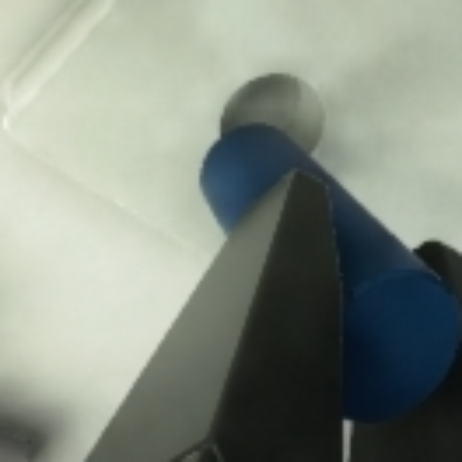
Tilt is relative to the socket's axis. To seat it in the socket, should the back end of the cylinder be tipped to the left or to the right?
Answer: left

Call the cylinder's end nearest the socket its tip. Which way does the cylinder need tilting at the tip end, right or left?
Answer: Right

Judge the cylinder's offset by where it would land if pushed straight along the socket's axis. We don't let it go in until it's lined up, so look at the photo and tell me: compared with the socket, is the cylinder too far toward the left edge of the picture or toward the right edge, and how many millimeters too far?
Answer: Toward the left edge, 4.6 mm

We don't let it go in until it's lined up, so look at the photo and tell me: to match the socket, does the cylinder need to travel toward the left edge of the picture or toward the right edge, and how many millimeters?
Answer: Toward the right edge, 4.6 mm

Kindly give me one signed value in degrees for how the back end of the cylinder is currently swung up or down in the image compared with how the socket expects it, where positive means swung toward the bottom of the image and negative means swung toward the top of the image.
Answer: -4°

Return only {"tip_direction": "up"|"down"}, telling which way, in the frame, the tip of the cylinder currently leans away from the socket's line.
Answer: {"tip_direction": "down"}

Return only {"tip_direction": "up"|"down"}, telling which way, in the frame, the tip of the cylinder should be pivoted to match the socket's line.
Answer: {"tip_direction": "up"}

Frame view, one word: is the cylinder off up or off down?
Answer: down
